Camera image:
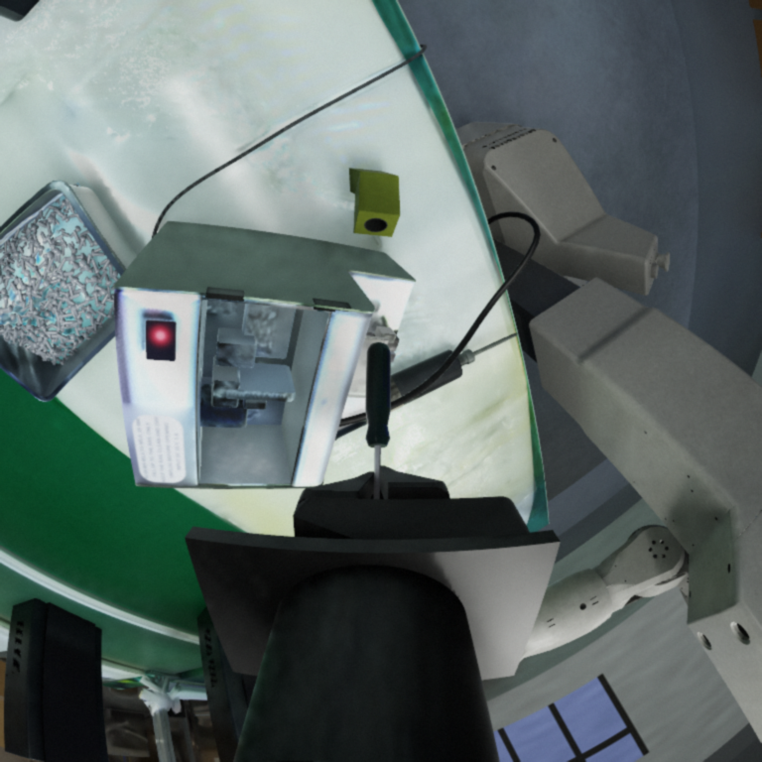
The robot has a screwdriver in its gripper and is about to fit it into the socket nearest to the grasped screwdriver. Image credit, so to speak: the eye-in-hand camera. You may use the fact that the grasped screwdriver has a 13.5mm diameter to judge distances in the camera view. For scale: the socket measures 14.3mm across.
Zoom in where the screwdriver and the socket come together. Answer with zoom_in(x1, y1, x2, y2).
zoom_in(250, 200, 510, 460)
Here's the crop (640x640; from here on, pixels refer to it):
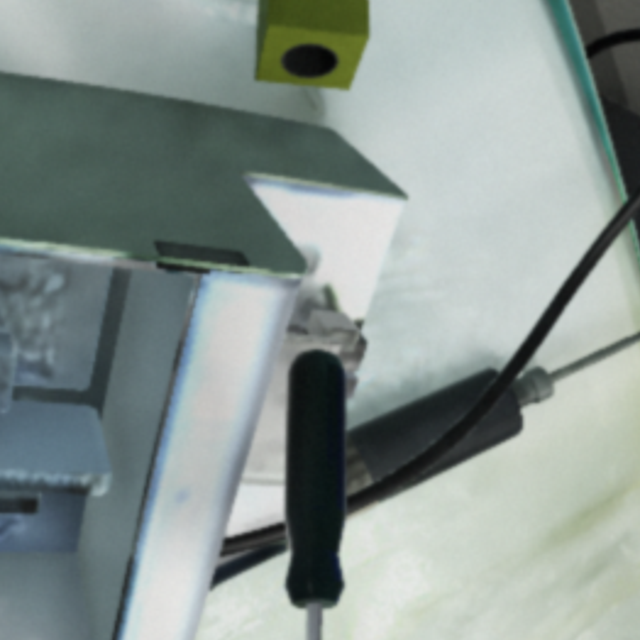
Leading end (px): [316, 356]
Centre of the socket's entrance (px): [309, 61]
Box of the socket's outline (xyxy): [283, 45, 335, 76]
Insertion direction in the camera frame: [-0.01, -0.97, 0.25]
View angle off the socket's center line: 52°
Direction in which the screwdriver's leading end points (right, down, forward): [0.01, -0.91, 0.40]
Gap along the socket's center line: 87 mm
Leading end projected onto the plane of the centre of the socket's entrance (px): [315, 61]
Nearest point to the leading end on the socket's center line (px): [309, 356]

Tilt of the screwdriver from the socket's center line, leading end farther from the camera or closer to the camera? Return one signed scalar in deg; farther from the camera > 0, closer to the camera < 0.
9

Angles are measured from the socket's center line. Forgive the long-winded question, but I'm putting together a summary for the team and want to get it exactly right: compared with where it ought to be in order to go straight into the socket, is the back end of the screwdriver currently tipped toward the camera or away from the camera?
Toward

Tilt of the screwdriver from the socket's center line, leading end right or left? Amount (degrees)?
Right, 1°

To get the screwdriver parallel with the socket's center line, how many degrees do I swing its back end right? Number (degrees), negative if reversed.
1

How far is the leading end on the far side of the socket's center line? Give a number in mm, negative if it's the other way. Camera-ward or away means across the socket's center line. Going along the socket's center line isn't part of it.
0

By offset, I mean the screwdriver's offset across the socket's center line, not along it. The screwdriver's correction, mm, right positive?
-2 mm
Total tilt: 9°
